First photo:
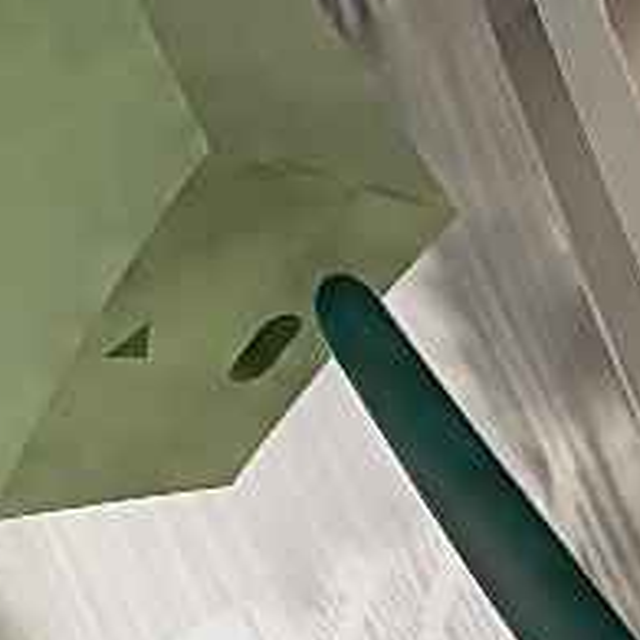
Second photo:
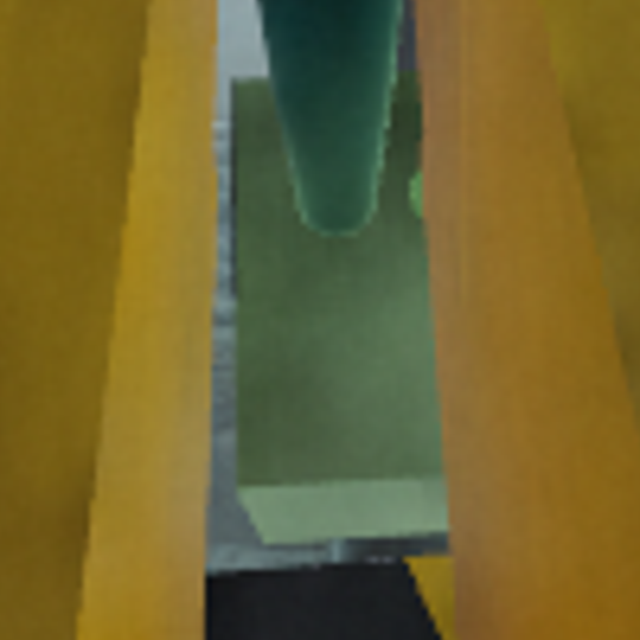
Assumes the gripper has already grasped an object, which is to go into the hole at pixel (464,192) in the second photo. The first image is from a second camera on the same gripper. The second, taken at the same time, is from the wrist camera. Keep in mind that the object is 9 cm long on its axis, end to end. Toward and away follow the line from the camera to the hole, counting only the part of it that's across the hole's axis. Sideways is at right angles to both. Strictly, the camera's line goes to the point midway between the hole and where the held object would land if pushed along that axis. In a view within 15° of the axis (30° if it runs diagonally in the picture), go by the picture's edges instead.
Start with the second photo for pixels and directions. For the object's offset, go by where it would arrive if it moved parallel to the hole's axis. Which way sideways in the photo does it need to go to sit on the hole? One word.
right

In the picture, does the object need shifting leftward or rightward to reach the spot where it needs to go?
It needs shifting rightward.

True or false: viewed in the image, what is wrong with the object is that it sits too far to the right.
False

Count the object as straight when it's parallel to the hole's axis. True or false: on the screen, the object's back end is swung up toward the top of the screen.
True

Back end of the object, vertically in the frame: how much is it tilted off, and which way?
3°, up

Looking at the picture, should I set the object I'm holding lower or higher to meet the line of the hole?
higher

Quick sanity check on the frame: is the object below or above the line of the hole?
Below

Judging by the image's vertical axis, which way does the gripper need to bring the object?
Up
